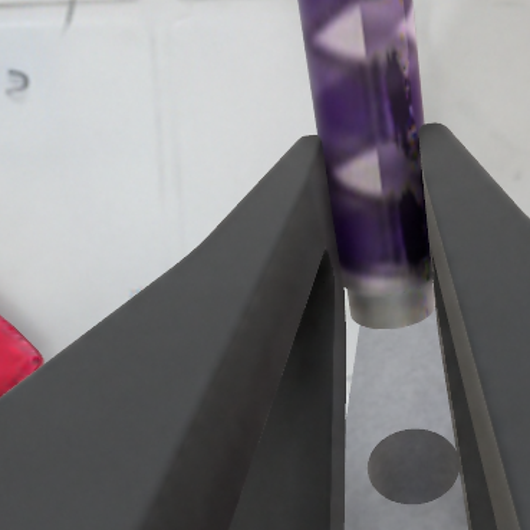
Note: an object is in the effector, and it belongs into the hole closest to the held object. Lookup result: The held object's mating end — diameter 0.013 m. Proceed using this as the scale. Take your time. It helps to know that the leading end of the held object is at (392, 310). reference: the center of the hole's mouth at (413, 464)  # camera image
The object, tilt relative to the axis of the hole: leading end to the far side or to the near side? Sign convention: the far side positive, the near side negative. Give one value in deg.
-15

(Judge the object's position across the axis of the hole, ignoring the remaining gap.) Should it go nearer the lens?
Yes

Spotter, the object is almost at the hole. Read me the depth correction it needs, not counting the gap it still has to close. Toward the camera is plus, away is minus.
+2.1 mm

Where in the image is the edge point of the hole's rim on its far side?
(409, 429)

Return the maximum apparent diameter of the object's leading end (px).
85

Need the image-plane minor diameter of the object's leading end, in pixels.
37

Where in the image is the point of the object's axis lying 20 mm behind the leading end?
(375, 164)

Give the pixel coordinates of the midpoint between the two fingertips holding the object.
(377, 169)

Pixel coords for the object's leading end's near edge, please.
(394, 329)

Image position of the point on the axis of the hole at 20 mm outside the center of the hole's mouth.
(402, 371)

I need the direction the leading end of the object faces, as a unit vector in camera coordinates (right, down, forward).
[0.12, 0.92, 0.36]

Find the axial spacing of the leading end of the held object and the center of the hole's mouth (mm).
29.3

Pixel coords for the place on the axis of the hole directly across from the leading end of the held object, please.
(397, 320)

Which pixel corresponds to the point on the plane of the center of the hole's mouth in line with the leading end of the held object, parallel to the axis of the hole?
(409, 453)
